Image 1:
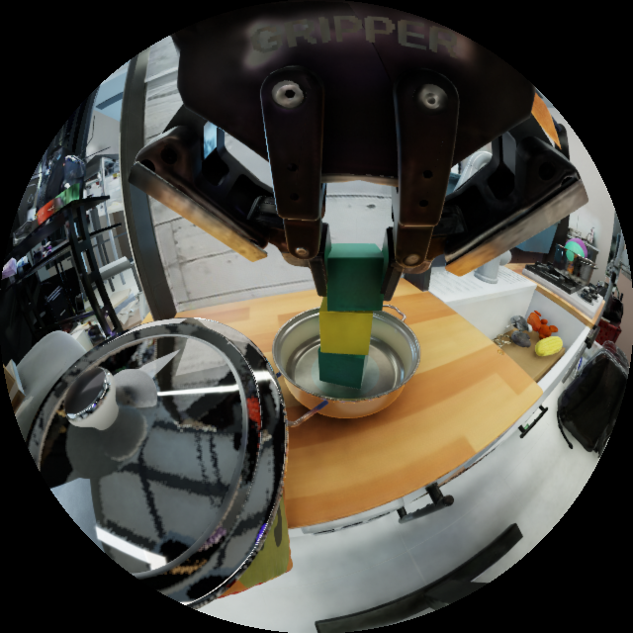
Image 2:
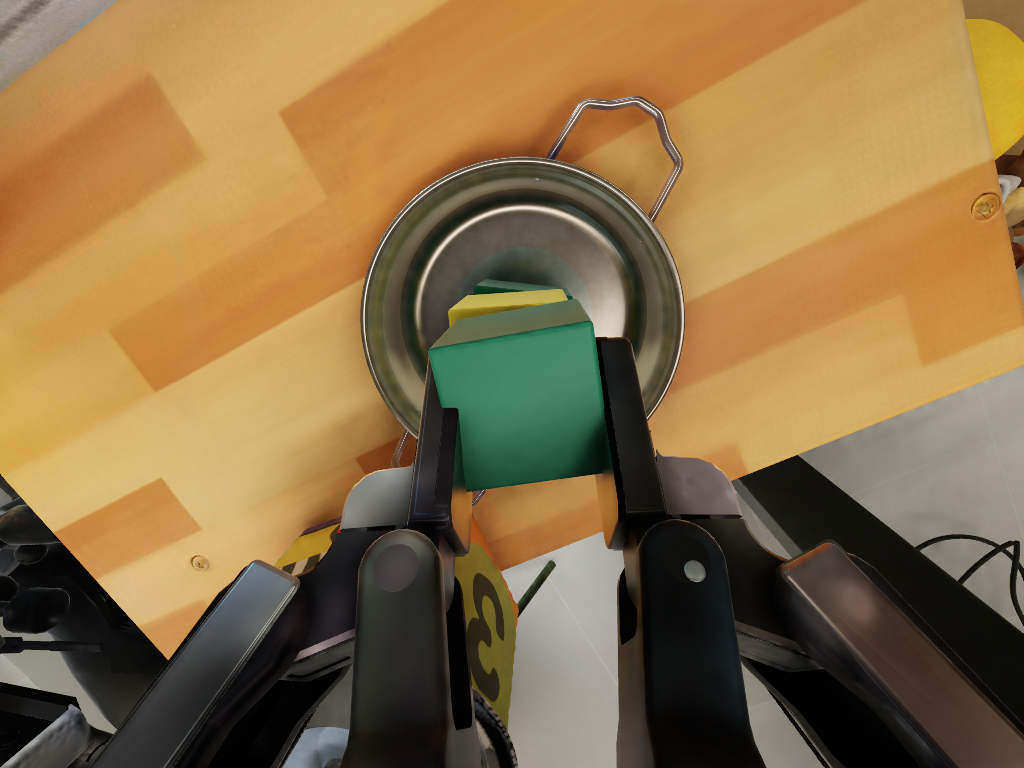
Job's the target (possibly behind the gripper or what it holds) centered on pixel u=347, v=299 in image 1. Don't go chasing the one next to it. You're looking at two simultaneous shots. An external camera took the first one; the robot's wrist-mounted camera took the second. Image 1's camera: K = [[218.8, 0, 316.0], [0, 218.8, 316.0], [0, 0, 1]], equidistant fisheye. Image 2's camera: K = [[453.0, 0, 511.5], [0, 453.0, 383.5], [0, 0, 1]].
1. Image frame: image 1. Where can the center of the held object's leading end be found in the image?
[352, 298]
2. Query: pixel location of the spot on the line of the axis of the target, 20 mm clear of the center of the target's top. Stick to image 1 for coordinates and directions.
[347, 267]
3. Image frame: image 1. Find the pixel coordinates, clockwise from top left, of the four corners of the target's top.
[325, 288], [370, 290], [373, 313], [318, 311]
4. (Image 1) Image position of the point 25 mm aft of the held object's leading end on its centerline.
[353, 256]
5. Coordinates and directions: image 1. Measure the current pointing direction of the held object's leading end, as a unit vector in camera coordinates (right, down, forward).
[0.05, 0.84, 0.54]
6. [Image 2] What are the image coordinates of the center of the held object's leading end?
[526, 368]
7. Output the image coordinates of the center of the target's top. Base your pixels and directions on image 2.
[512, 365]
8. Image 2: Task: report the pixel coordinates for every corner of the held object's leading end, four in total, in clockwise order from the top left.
[454, 319], [578, 297], [594, 414], [479, 432]
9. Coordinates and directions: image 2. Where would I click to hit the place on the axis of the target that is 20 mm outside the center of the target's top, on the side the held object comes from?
[507, 391]
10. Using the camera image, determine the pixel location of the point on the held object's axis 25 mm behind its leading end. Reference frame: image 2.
[523, 405]
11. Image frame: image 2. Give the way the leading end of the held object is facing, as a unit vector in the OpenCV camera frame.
[0.05, -0.31, 0.95]
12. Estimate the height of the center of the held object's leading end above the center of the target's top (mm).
1.2 mm
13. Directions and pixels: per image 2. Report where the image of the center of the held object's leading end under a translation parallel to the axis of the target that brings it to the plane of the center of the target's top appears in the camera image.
[526, 367]
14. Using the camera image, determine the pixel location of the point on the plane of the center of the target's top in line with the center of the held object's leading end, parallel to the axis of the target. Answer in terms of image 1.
[352, 300]
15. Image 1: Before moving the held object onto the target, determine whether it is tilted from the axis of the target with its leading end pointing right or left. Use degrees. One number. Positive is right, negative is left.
0
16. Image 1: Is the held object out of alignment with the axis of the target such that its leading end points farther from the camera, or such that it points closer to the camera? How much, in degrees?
farther, 1°
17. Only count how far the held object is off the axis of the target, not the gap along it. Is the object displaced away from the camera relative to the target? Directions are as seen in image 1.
No
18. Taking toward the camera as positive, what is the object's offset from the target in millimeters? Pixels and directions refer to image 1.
0.7 mm
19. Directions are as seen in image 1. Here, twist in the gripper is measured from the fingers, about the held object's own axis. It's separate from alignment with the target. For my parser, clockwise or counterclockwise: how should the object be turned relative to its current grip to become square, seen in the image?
clockwise
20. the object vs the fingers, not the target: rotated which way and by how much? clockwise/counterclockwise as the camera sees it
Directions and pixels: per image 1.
counterclockwise, 7°
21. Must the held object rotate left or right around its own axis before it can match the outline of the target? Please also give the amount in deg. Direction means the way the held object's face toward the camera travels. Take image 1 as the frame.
left, 6°
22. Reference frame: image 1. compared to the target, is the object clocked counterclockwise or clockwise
counterclockwise
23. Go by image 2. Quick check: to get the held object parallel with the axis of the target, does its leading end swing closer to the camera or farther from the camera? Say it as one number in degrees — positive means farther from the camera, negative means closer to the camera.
1
